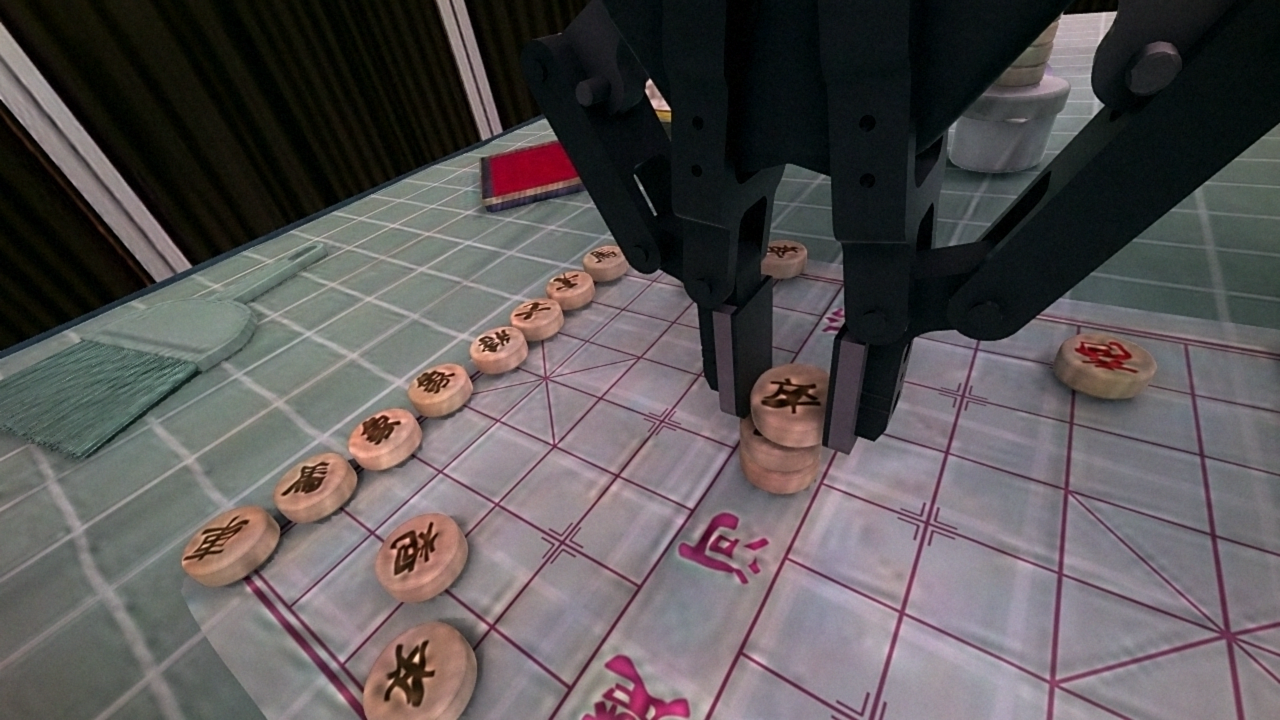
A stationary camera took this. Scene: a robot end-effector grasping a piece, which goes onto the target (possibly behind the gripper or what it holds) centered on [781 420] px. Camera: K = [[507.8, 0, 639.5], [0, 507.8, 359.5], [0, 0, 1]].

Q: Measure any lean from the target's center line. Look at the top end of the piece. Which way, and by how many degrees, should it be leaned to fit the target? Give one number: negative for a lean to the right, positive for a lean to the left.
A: -2.2°
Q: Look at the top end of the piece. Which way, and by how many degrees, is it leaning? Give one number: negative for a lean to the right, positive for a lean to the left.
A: +2.2°
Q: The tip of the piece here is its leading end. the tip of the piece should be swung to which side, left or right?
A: left
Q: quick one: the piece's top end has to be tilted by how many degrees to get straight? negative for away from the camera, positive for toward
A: -4.7°
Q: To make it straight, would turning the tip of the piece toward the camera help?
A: Yes
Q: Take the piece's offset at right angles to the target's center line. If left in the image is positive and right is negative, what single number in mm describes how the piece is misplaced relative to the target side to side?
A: -4.0 mm
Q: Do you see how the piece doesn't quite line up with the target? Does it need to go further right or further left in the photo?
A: It needs to go further left.
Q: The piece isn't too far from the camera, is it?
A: No, it isn't.
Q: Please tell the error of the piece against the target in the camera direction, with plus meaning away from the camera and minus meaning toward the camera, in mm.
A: -2.0 mm
